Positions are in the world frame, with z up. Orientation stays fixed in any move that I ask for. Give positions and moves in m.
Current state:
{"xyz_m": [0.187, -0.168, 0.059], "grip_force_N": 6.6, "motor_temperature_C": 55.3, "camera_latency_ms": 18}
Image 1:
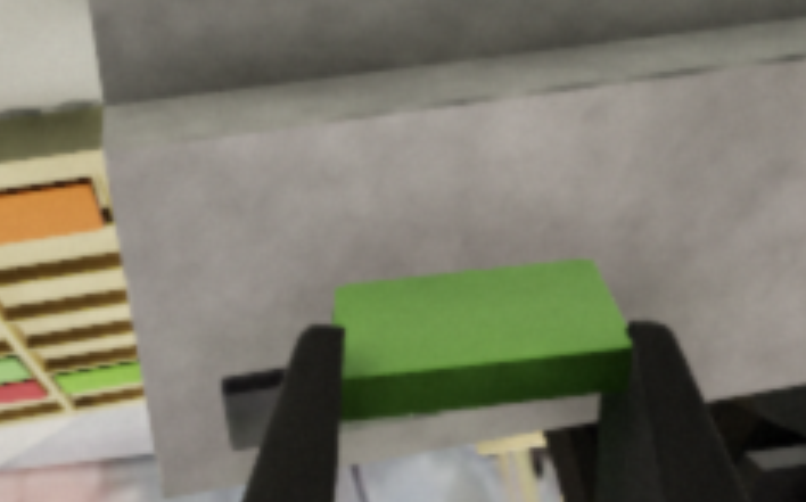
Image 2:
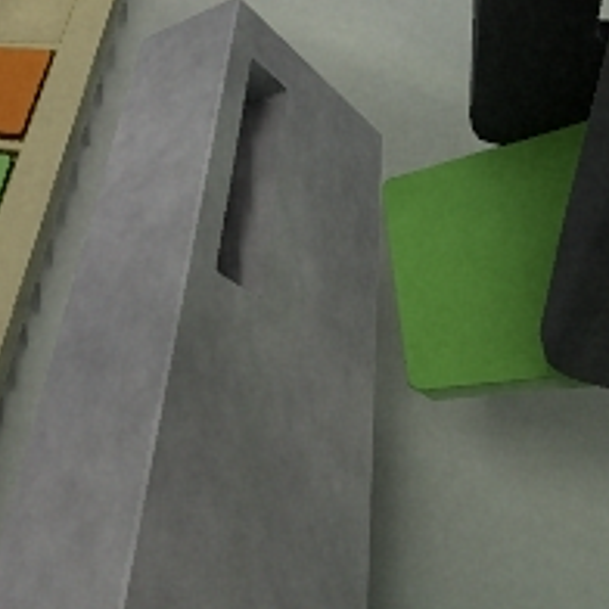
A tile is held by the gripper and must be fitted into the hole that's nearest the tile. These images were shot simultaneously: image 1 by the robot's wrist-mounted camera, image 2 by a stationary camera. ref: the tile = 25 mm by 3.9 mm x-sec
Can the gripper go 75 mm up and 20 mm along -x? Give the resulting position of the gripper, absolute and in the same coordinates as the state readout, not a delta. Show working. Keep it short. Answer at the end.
Now at [0.187, -0.168, 0.059]
Move by [-0.020, 0.000, 0.075]
x: 0.187 - 0.020 = 0.167
y: -0.168 + 0.000 = -0.168
z: 0.059 + 0.075 = 0.134
Answer: [0.167, -0.168, 0.134]
